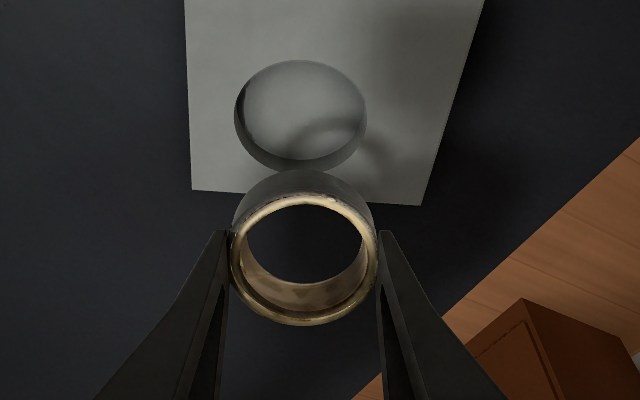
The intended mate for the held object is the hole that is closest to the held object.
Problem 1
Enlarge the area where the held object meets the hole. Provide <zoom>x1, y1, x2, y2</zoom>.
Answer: <zoom>40, 0, 430, 390</zoom>
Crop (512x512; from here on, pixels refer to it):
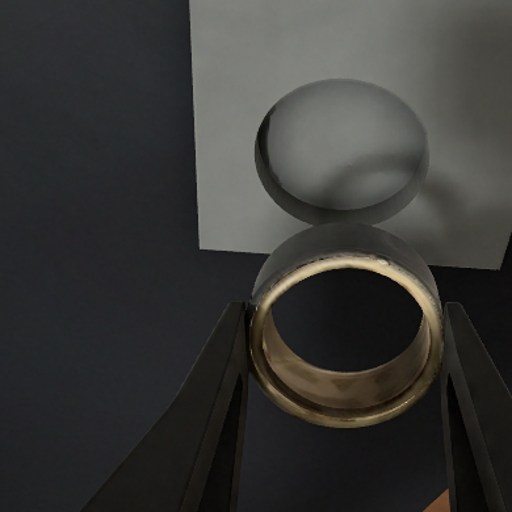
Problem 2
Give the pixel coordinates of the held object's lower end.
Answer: (346, 309)
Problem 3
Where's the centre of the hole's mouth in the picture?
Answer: (342, 159)
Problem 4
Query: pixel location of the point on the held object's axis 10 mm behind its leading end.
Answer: (346, 329)
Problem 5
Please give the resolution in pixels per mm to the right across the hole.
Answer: 3.7
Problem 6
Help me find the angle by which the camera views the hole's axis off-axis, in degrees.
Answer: 31
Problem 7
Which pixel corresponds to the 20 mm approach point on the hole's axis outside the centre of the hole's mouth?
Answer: (343, 201)
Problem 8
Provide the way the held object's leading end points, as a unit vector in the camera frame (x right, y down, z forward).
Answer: [-0.02, -0.39, 0.92]
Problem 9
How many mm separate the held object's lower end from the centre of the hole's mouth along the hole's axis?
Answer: 40.3 mm
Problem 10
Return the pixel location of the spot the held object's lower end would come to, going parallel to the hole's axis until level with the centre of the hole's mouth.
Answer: (344, 212)
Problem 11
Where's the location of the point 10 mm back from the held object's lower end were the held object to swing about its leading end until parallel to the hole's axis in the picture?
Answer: (346, 339)
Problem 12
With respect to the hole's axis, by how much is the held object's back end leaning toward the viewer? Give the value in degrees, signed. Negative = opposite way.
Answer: 16
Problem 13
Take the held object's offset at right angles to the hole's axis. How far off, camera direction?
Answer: 17.5 mm too far from the camera.
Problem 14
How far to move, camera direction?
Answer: 17.5 mm toward the camera.
